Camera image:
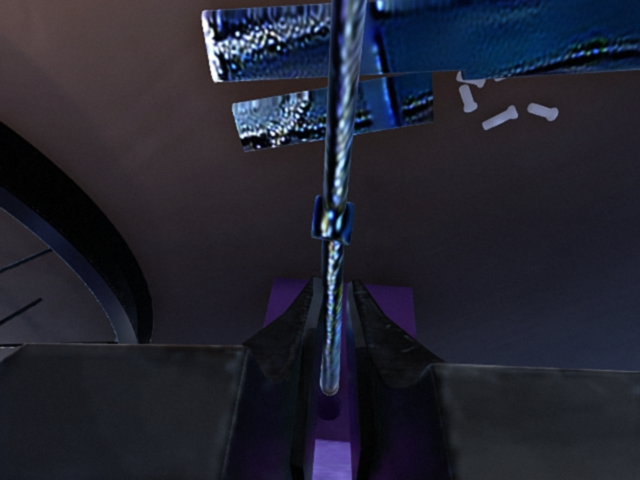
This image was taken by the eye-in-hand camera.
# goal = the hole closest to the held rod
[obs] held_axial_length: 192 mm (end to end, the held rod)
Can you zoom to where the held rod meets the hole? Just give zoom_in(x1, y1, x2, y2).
zoom_in(260, 330, 380, 450)
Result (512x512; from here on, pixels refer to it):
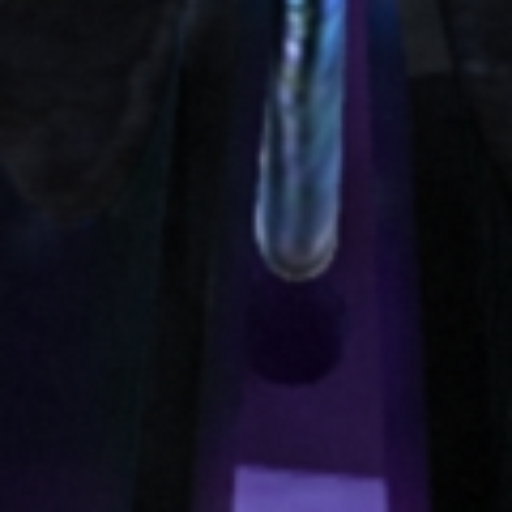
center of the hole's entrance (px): (293, 324)
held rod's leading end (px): (297, 237)
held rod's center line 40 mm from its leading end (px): (314, 2)
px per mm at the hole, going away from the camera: 9.8
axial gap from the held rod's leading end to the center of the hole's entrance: 5.5 mm
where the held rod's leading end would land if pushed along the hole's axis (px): (295, 264)
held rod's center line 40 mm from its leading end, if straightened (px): (310, 1)

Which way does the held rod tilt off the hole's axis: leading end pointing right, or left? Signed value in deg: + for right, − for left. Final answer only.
0

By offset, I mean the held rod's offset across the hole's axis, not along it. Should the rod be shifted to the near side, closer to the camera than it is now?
Yes

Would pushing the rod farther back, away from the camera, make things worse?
Yes
